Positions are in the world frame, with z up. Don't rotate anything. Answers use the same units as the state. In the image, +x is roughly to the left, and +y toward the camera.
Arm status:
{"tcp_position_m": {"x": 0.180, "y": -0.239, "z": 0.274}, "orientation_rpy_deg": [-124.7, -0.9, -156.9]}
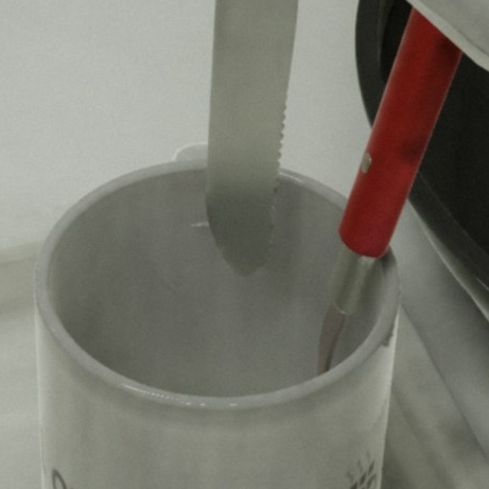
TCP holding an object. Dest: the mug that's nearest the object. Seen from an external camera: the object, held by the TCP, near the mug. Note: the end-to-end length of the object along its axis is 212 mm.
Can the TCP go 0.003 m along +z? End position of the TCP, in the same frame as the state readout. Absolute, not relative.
{"x": 0.180, "y": -0.239, "z": 0.277}

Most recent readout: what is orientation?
[-124.7, -0.9, -156.9]
